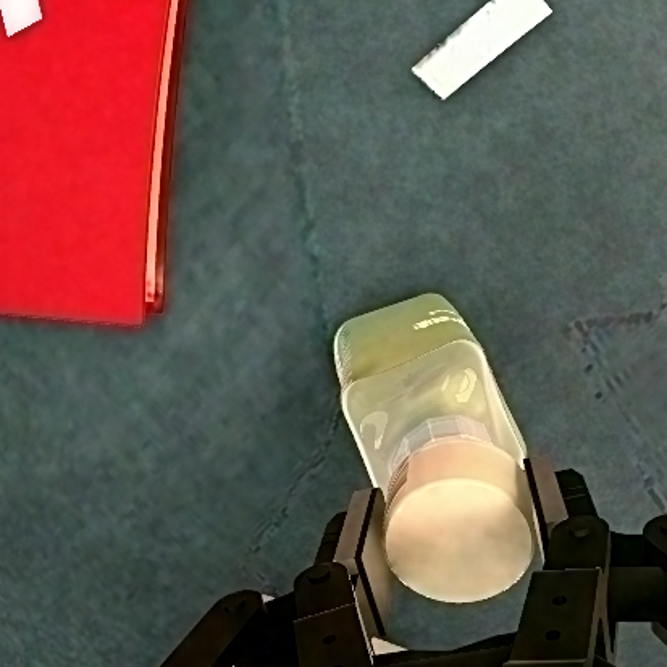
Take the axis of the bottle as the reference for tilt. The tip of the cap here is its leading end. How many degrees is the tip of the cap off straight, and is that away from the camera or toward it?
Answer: 5°, toward the camera
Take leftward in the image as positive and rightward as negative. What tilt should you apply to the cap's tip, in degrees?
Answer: 9°
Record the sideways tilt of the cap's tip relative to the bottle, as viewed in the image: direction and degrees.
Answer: Right, 9°
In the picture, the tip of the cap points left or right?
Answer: right
